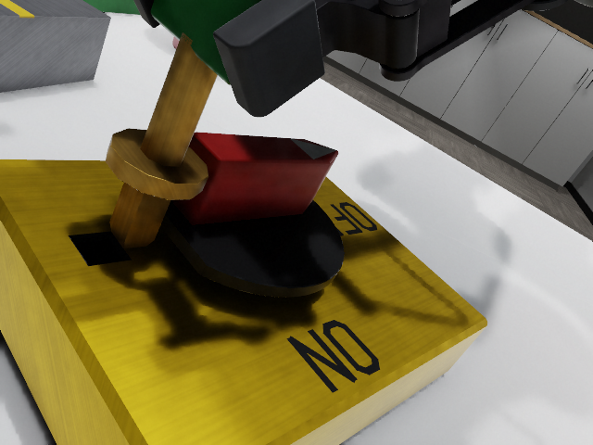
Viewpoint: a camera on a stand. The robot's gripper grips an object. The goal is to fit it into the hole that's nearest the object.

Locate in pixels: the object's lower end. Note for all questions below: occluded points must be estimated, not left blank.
(129, 239)
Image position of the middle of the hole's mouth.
(100, 247)
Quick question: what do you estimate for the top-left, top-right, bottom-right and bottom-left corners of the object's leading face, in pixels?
(108, 231), (135, 229), (149, 247), (122, 250)
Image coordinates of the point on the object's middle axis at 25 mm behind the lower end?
(159, 161)
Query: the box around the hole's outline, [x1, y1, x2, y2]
[71, 232, 128, 264]
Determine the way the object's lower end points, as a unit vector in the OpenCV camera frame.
[-0.44, 0.78, 0.44]
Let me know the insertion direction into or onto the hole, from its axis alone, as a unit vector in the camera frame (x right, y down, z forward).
[-0.43, 0.78, 0.45]
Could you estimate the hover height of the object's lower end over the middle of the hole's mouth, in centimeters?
0.1 cm
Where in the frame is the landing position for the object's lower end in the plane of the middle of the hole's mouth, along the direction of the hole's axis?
(128, 242)
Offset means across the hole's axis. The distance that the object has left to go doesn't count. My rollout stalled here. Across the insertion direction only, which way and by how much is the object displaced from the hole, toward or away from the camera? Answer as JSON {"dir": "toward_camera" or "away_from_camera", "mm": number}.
{"dir": "away_from_camera", "mm": 6}
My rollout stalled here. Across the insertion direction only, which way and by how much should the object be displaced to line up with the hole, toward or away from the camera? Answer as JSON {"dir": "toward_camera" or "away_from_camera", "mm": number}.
{"dir": "toward_camera", "mm": 6}
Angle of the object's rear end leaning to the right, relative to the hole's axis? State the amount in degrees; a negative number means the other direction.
1
